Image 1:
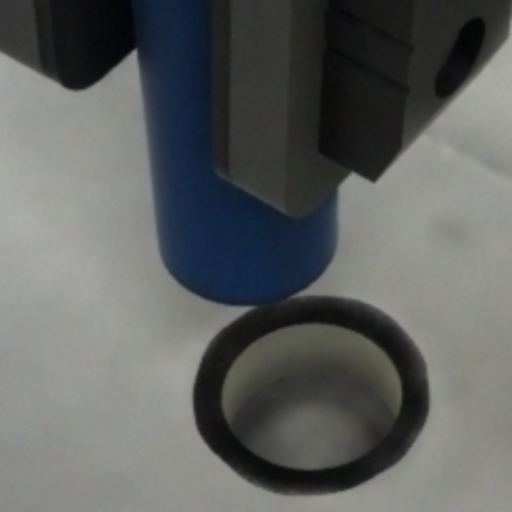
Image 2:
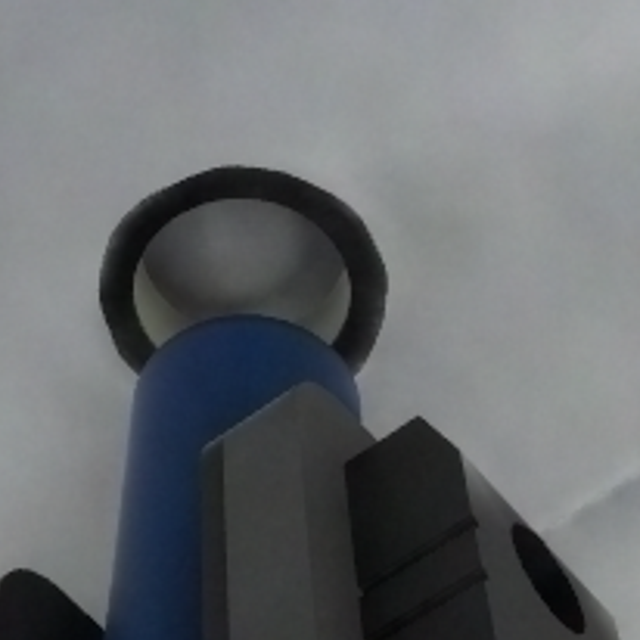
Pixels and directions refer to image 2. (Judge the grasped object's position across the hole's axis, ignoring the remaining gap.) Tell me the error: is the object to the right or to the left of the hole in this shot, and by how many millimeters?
To the right, 0.7 millimeters
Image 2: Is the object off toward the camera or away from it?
toward
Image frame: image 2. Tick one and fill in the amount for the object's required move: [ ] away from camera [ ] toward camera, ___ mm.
Away from camera, 4.9 mm
